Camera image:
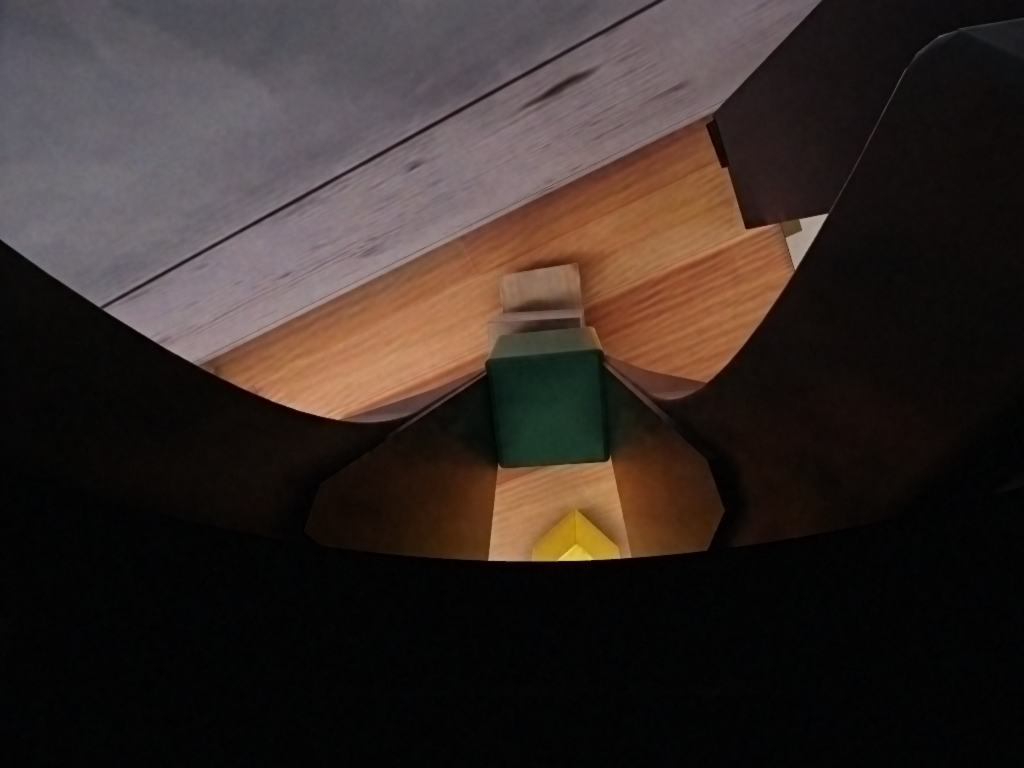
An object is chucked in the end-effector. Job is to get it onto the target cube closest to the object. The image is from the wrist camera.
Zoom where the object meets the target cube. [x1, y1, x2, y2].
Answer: [480, 280, 690, 490]
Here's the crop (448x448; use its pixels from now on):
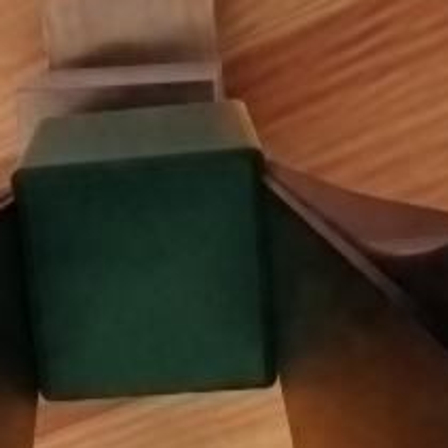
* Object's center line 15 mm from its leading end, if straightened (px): [144, 235]

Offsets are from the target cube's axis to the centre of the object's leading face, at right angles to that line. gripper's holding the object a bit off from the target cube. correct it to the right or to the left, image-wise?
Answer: to the left

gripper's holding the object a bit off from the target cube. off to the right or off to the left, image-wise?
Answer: to the right
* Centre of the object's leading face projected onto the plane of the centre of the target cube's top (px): [150, 202]

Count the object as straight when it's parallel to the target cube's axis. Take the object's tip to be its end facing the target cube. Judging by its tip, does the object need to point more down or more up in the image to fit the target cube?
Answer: down

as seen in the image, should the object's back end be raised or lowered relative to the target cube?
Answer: it should be raised.
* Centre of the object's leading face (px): [149, 208]

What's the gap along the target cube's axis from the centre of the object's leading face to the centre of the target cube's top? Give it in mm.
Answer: Can't tell exactly from nearly end-on: roughly 0 to 10 mm. A look from the side would help.

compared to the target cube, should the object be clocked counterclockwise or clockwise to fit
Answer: clockwise

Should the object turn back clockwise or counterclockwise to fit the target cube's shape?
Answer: clockwise
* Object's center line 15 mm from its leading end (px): [148, 245]
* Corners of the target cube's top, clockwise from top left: [12, 89], [214, 78], [221, 284], [28, 290]

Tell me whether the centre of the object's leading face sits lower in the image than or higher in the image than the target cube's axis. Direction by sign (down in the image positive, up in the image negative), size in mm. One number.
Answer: 2.0

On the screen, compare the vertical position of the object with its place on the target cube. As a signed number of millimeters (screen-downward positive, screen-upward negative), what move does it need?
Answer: -2.0 mm
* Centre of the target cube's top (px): [118, 188]
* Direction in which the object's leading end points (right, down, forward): [0.08, -0.32, 0.94]
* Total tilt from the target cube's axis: 5.2°
